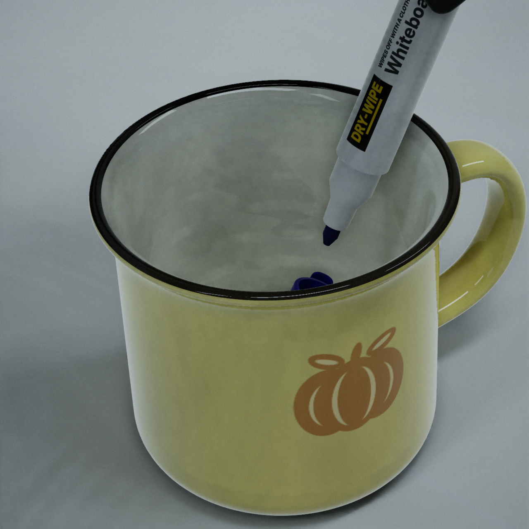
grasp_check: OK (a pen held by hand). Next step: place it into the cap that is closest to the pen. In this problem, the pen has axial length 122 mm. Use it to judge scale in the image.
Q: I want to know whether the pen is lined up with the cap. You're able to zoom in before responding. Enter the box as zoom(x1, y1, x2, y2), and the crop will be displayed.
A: zoom(210, 150, 430, 370)
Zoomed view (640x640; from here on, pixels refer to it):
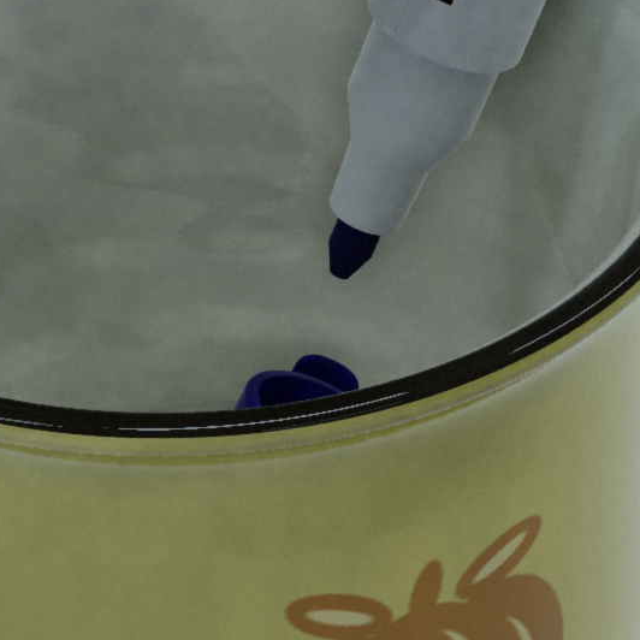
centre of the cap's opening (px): (320, 418)
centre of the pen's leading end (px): (337, 277)
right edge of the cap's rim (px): (380, 451)
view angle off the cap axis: 64 deg
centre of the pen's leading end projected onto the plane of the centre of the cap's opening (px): (277, 385)
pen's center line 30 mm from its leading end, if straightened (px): (481, 18)
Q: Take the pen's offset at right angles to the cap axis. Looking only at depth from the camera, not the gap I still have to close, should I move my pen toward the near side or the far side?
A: Toward the near side.
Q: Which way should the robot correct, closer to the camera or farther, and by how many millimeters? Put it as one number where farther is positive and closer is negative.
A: -1.8 mm
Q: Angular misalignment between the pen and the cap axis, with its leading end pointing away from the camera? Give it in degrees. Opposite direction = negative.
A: 4
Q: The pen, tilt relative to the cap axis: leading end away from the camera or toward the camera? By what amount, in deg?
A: away, 4 deg
